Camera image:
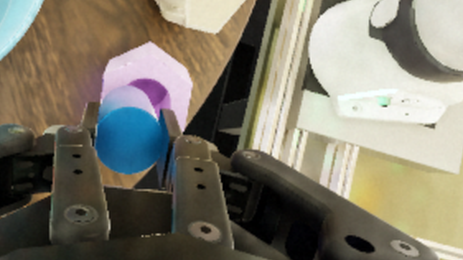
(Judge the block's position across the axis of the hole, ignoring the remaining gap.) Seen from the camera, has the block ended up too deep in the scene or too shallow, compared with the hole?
Too deep

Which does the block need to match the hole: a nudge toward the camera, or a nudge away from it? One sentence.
It needs a nudge toward the camera.

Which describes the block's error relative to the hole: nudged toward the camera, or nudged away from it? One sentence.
It's nudged away from the camera.

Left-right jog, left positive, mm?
-10.0 mm

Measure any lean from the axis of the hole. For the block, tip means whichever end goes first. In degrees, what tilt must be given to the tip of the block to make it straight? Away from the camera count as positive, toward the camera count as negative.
-8°

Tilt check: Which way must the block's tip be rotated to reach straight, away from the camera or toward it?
The tip must be rotated 8° toward the camera.

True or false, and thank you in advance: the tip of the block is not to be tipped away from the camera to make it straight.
True

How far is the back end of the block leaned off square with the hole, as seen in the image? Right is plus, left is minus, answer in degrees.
4°

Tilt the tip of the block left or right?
Right

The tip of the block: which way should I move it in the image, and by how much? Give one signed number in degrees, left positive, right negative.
-4°
